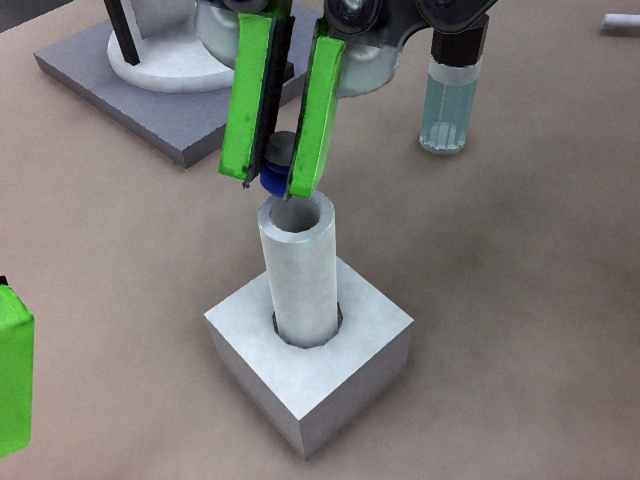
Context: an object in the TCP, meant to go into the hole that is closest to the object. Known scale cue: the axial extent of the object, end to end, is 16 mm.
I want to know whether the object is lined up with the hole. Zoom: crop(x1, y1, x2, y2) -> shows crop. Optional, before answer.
crop(210, 120, 340, 250)
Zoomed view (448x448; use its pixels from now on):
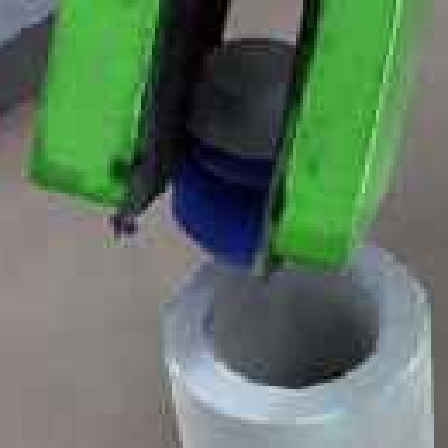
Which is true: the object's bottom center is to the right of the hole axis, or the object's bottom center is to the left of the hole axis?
left
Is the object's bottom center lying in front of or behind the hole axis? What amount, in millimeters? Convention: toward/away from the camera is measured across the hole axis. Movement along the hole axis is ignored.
behind, 8.7 mm
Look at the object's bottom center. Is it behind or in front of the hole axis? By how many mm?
behind, 8.7 mm
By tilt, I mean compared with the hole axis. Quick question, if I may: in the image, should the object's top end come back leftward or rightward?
It should come back 10.8° leftward.
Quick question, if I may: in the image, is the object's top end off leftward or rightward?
It is off 10.8° rightward.
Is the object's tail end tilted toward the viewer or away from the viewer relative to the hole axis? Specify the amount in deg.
away, 5.9°
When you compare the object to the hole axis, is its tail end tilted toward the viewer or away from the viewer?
away
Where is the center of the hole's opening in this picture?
(296, 320)
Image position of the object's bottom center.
(246, 232)
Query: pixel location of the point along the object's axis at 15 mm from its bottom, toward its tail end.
(263, 80)
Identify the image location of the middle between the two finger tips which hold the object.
(234, 176)
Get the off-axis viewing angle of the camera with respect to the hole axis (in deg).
43.9°
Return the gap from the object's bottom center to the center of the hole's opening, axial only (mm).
2.2 mm
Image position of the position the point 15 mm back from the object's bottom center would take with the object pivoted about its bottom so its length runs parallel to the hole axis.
(228, 92)
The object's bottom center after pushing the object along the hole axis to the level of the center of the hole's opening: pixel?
(249, 251)
